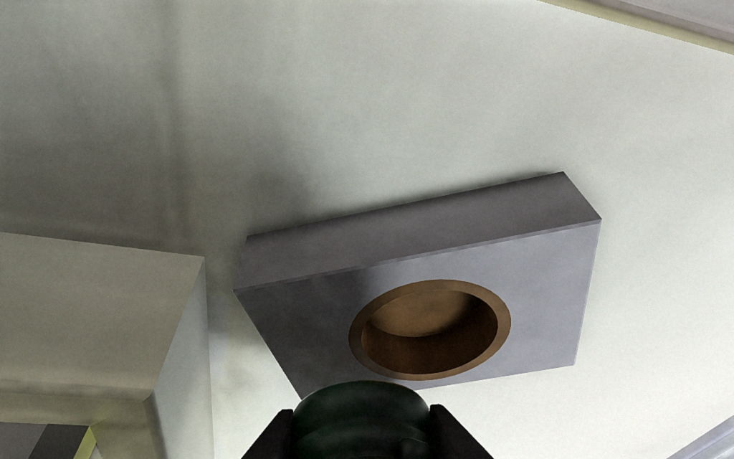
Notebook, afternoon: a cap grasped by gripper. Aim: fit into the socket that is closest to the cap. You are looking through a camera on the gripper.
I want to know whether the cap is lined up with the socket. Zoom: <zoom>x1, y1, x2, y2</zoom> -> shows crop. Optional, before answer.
<zoom>90, 39, 510, 459</zoom>
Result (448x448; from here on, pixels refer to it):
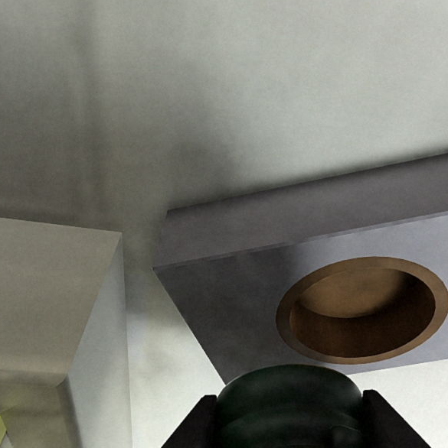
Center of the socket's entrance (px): (362, 317)
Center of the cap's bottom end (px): (289, 402)
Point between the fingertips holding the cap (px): (290, 413)
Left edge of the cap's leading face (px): (217, 410)
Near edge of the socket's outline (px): (361, 267)
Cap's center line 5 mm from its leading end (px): (289, 424)
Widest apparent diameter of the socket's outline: 147 px
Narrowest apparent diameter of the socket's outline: 88 px
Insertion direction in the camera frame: [-0.05, -0.63, 0.78]
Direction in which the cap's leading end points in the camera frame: [-0.05, -0.62, 0.78]
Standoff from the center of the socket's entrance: 14 mm
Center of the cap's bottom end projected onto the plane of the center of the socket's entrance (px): (287, 349)
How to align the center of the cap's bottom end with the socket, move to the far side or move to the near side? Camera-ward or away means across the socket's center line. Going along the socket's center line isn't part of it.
Near side
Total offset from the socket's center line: 22 mm
